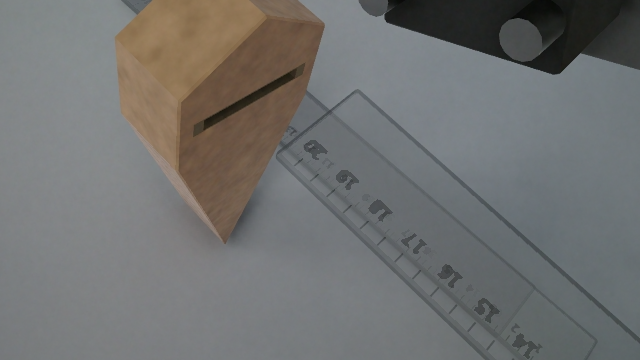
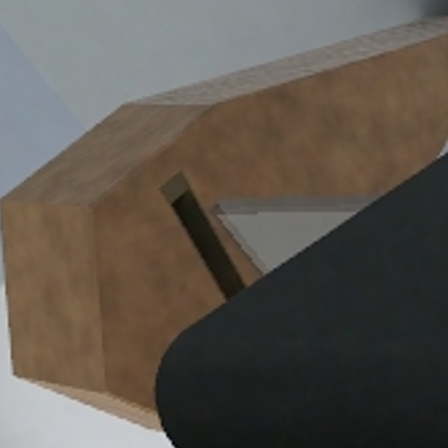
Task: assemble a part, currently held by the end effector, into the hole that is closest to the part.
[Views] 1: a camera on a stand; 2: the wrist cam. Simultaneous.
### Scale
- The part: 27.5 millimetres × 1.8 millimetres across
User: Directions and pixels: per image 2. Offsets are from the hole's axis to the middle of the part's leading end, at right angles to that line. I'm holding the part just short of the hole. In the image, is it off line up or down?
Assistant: up

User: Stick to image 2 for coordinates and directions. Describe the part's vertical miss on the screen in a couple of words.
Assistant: Too far up

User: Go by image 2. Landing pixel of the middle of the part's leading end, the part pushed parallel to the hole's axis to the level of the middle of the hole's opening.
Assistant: [192, 269]

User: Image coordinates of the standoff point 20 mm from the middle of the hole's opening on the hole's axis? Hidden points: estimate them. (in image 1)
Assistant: [309, 152]

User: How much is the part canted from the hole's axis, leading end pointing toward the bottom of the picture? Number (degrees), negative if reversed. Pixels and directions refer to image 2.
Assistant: 3.6

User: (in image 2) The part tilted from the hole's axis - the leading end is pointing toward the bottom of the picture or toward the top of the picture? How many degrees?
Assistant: Down, 3.6°

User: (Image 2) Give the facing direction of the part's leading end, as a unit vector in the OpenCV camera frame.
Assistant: [-0.79, -0.01, 0.61]

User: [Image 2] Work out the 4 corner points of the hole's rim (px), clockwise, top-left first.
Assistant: [170, 203], [189, 188], [280, 348], [264, 364]

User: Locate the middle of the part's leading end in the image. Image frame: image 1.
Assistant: [317, 121]

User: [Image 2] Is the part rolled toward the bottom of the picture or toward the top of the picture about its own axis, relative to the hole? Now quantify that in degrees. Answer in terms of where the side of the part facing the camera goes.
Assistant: Down, 7.8°

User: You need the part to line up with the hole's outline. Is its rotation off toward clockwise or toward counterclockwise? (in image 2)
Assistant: It's off toward counterclockwise.

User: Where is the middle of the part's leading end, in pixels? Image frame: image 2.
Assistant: [268, 278]

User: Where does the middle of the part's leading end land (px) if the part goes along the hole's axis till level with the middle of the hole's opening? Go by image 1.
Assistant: [269, 77]

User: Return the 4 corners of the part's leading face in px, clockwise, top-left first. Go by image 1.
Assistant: [274, 153], [357, 87], [356, 92], [274, 157]

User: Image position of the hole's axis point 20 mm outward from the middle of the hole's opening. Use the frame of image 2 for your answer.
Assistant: [321, 289]

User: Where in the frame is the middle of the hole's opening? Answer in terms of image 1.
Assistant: [252, 97]

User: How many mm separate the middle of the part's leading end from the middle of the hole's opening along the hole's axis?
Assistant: 16.4 mm

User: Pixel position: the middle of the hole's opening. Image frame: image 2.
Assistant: [227, 279]

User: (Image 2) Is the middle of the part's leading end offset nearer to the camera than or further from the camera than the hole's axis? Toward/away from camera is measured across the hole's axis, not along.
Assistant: Nearer

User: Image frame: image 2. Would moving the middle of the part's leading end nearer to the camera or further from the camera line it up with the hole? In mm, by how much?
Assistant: Further, 6.4 mm

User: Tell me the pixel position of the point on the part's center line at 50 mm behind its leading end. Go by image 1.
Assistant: [483, 274]

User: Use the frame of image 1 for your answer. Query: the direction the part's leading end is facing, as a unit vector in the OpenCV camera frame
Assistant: [-0.71, -0.67, 0.21]

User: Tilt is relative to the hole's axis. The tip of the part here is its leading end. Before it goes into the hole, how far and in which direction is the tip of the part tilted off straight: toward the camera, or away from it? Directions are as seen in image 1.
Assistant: 3.6° toward the camera

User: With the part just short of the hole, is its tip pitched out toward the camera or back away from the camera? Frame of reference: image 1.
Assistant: Out toward the camera
